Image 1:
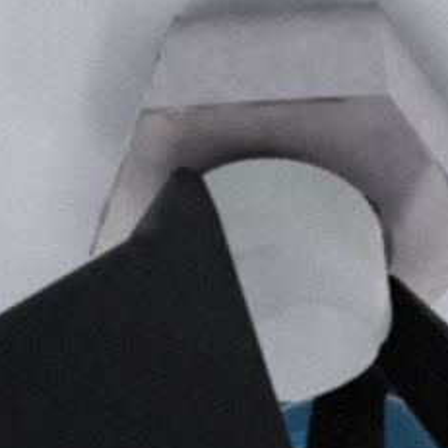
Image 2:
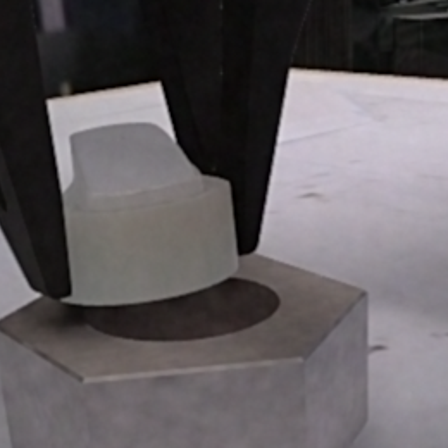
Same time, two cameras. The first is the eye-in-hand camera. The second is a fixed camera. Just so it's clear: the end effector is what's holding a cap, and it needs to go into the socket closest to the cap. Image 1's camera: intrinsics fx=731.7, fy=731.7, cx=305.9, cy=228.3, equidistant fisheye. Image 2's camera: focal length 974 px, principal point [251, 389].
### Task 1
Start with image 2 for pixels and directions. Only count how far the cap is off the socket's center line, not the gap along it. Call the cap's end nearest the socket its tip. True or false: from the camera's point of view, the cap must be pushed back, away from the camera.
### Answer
False
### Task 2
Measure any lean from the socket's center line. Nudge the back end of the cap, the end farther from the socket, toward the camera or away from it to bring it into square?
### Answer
Toward the camera
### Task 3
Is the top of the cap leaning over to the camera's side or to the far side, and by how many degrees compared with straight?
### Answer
To the far side, 3.5 degrees.
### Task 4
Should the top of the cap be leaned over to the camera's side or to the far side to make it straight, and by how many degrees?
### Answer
To the camera's side, 3.5 degrees.
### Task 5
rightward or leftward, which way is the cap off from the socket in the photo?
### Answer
leftward
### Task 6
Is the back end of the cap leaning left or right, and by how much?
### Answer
Left, 3.7°
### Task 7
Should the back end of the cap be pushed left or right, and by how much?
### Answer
Right, 3.7°
